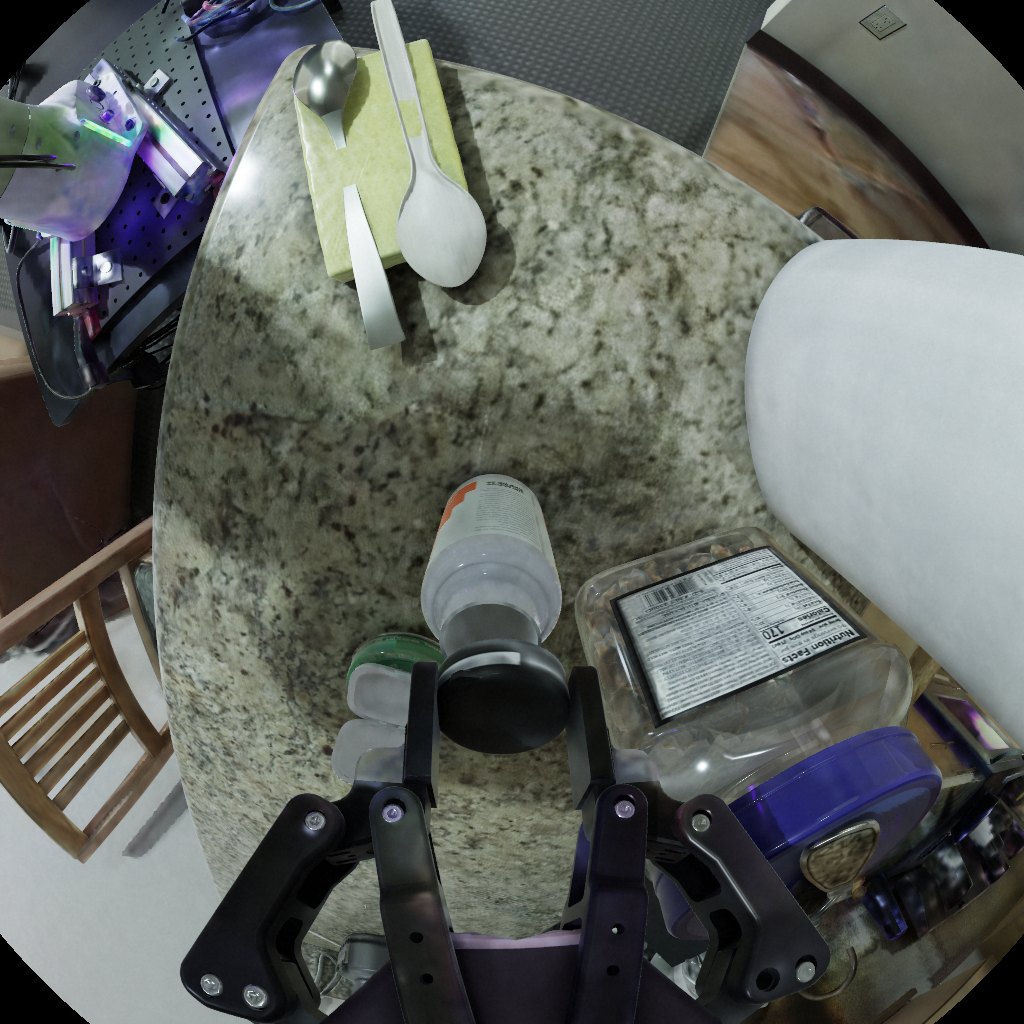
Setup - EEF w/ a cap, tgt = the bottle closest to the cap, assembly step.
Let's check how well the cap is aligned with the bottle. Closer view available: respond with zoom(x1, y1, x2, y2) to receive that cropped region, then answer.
zoom(390, 550, 630, 790)
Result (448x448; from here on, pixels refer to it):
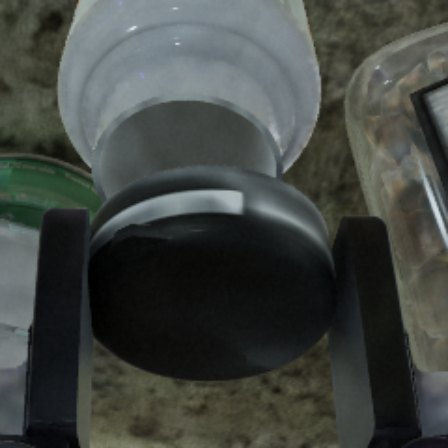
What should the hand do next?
Swing the cap's tail end 6° to the near side, pivoting on its leading end. Shift the cap 0.003 m left and 0.011 m to the near side. Then slide it straight on.
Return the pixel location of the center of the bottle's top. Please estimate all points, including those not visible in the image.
x=187, y=174
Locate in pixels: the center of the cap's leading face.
x=207, y=250
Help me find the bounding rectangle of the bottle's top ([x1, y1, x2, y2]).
[91, 93, 283, 245]
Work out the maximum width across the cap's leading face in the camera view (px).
242 px
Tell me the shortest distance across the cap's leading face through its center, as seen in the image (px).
157 px
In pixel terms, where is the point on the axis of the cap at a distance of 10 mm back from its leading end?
x=208, y=296
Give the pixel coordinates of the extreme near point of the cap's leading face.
x=209, y=162
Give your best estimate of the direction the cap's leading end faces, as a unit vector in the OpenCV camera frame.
[-0.03, -0.45, 0.89]
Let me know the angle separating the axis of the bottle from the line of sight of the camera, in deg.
37°
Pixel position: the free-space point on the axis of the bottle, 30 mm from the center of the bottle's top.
x=184, y=304
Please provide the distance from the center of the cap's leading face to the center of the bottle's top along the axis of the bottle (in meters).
0.007 m
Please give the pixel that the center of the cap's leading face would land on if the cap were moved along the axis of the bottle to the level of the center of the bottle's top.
x=207, y=223
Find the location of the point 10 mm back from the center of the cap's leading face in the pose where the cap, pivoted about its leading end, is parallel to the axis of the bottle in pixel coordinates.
x=208, y=292
